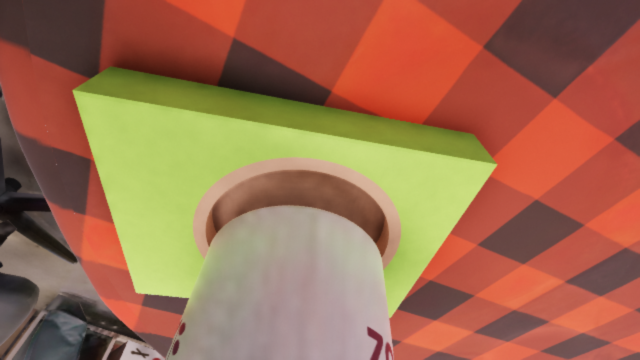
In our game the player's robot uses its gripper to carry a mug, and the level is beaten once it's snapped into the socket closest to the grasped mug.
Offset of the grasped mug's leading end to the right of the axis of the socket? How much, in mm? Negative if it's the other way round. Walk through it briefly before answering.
Leading end at (296, 263), socket at (298, 243)
Gap along the axis ≈ 2.1 mm
Pushed straight in, it lands at (296, 260)
Its miss has a component of 0.6 px to the left
Scale that way ≈ 2.09 px/mm
Offset = 0.6 / 2.09 = 0.3 mm
Answer: -0.3

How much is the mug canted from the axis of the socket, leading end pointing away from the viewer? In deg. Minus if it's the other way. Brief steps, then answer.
Leading end at (296, 263)
30 mm back along its center line: (289, 325)
If it were straight, that would be at (292, 325)
The difference has a component of 0.7 px away from the viewer
At about 1.18 px/mm, that's 0.7 / 1.18 = 0.6 mm
Its back end leans asin(0.6 / 30) = 1° that way, so its leading end points toward the viewer
Answer: -1

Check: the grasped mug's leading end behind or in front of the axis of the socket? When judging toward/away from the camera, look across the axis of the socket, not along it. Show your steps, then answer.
Leading end at (296, 263), socket at (298, 243)
Gap along the axis ≈ 2.1 mm
Pushed straight in, it lands at (296, 260)
Its miss has a component of 16.6 px away from the viewer
Scale that way ≈ 1.32 px/mm
Offset = 16.6 / 1.32 = 12.6 mm
Answer: behind

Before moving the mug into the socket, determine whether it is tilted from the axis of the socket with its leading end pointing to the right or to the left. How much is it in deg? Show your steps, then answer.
Leading end at (296, 263)
30 mm back along its center line: (289, 325)
If it were straight, that would be at (292, 325)
The difference has a component of 3.0 px to the left
At about 2.45 px/mm, that's 3.0 / 2.45 = 1.2 mm
Its back end leans asin(1.2 / 30) = 2° that way, so its leading end points to the right
Answer: right, 2°

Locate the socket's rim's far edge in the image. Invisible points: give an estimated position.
(294, 293)

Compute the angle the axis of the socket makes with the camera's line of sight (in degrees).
51°

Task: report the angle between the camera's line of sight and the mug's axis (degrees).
55°

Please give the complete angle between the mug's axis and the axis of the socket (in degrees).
3°
